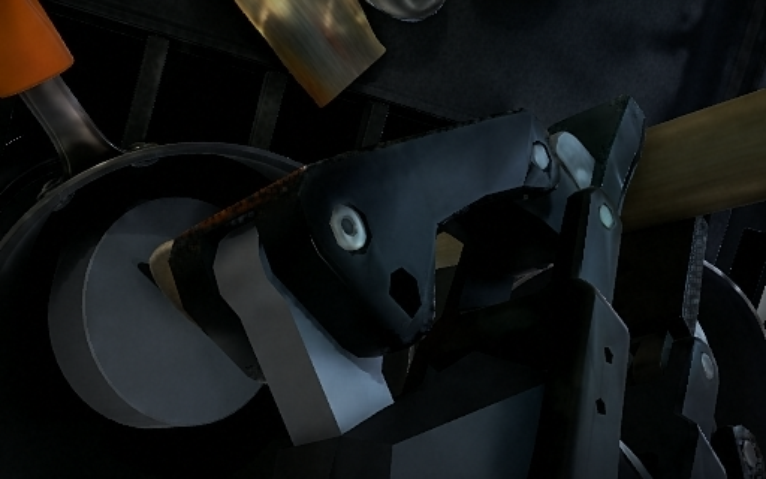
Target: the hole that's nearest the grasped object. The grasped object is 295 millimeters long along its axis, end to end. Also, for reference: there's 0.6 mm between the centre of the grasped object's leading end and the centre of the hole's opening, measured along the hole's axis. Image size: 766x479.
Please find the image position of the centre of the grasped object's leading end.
[184, 309]
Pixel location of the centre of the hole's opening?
[193, 308]
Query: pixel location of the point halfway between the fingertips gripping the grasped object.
[628, 177]
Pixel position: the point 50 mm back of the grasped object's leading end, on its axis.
[253, 290]
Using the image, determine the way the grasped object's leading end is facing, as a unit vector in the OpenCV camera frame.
[-0.67, 0.20, 0.71]
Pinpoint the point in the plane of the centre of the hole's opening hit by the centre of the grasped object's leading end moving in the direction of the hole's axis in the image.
[183, 309]
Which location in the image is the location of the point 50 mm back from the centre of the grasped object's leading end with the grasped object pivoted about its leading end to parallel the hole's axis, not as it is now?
[260, 290]
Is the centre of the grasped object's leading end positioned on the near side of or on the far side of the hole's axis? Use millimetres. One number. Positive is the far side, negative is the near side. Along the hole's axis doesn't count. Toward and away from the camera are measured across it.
-4.6
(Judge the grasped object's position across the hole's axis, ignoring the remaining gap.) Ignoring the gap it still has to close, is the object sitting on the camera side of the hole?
Yes
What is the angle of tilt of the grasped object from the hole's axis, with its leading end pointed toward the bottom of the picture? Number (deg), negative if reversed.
1
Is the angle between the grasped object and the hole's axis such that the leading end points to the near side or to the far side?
Far side
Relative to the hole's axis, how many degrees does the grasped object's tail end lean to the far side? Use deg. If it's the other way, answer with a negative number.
-3
